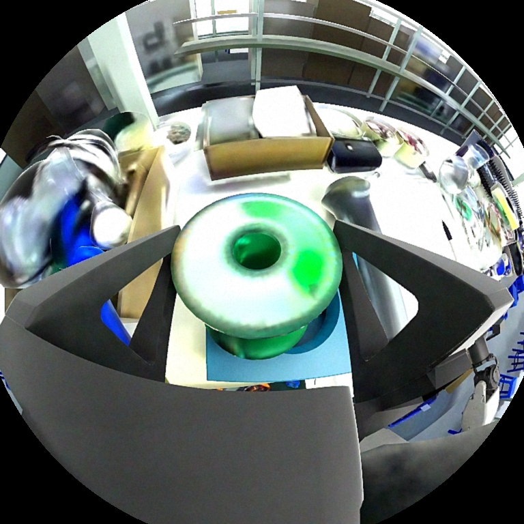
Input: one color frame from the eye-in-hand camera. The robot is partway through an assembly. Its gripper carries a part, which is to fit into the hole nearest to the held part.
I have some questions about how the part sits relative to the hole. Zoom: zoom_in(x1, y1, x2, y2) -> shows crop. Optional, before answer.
zoom_in(120, 160, 380, 420)
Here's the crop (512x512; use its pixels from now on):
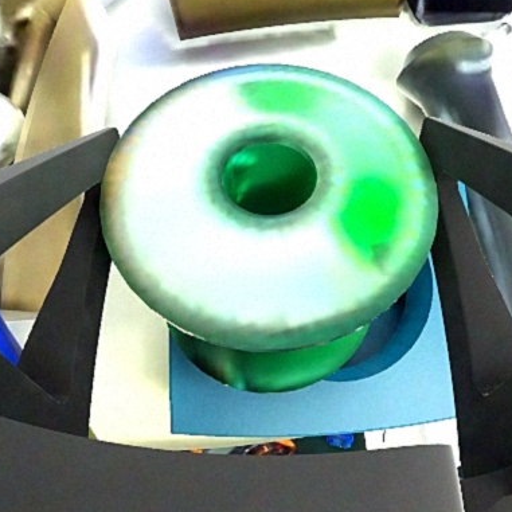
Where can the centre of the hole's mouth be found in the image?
(344,286)
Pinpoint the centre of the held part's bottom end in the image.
(268,286)
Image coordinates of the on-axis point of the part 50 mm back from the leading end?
(268,222)
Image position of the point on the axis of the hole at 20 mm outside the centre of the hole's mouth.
(355,282)
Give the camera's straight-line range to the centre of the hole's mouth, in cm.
16.3 cm
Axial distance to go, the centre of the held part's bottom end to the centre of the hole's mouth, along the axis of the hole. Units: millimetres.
Unclear from nearly end-on: about 9 to 26 mm. A look from the side would help.
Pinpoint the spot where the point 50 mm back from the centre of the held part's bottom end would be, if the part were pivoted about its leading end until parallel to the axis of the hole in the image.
(270,274)
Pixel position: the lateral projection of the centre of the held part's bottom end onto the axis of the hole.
(351,283)
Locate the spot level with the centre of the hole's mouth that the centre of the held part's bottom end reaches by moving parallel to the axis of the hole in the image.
(268,288)
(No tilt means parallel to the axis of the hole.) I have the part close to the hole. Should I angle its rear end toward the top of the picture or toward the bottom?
Bottom
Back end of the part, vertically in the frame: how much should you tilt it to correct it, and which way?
16°, down
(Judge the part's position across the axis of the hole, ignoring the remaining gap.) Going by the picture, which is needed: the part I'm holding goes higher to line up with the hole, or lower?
higher
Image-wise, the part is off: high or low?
Low
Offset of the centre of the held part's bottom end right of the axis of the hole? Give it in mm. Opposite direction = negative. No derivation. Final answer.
-31.7
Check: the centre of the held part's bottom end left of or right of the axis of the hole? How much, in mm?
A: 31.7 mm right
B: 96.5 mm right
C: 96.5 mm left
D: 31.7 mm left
D
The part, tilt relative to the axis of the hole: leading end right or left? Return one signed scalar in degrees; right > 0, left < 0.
1
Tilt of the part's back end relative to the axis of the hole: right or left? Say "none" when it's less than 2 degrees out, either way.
none
